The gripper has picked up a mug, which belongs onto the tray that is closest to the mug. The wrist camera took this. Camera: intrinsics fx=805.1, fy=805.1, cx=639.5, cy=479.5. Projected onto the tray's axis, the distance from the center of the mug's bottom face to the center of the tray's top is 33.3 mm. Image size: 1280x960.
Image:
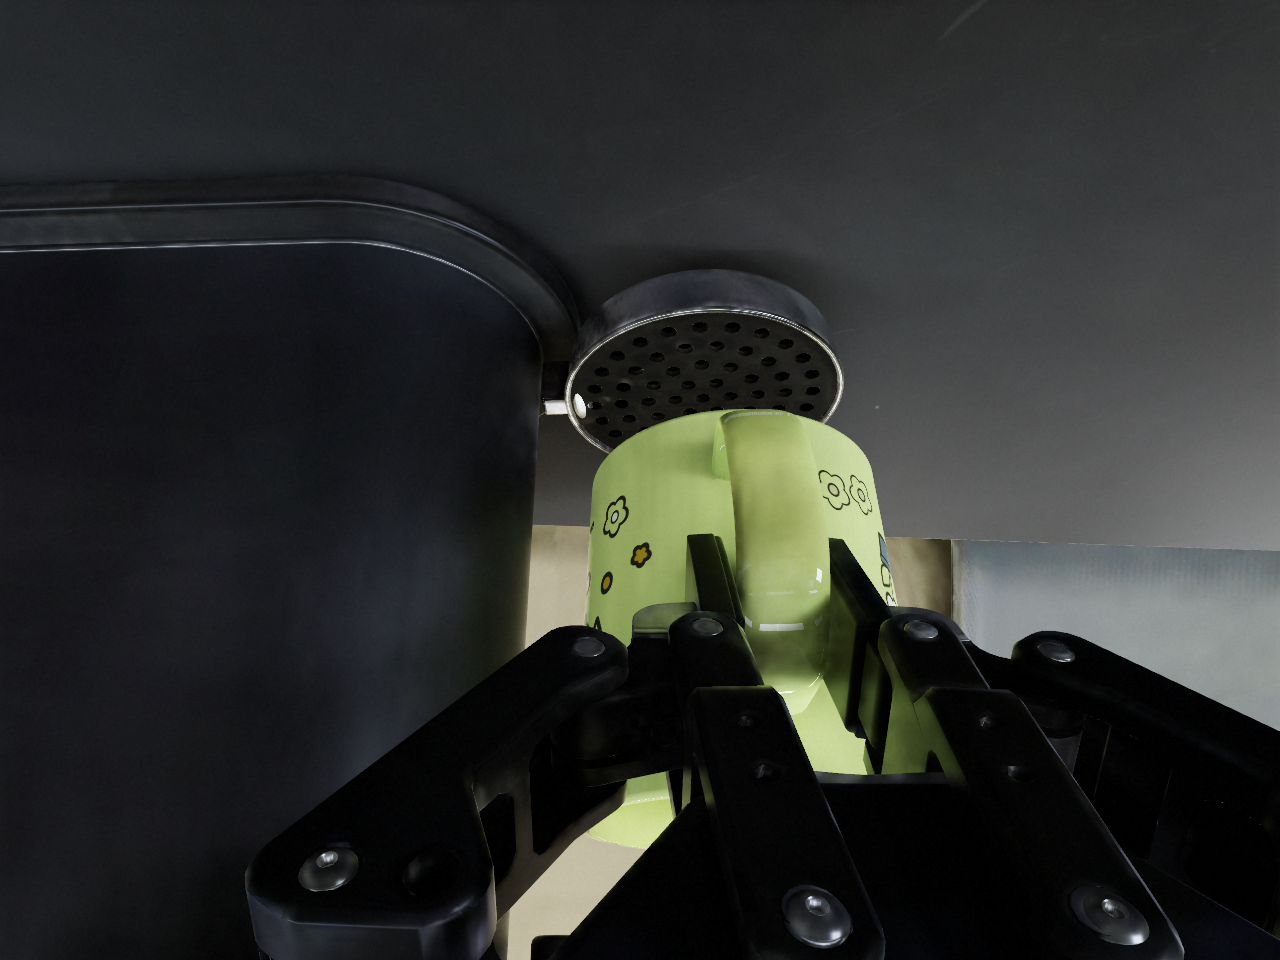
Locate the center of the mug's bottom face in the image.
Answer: (730, 490)
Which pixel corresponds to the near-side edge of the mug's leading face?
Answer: (728, 406)
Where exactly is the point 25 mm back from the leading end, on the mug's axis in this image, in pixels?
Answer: (734, 564)
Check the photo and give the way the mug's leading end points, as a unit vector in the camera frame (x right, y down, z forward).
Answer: [0.01, -0.84, 0.54]
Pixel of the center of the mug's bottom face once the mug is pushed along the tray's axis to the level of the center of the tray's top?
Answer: (723, 399)
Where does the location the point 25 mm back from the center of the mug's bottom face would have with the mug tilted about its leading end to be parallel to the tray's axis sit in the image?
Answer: (735, 567)
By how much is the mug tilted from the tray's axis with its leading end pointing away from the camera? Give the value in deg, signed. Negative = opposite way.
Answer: 4
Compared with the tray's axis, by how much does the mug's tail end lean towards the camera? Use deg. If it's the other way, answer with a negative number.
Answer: 4
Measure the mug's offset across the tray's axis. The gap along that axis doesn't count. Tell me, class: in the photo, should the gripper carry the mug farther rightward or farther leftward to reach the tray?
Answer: It should carry it farther leftward.
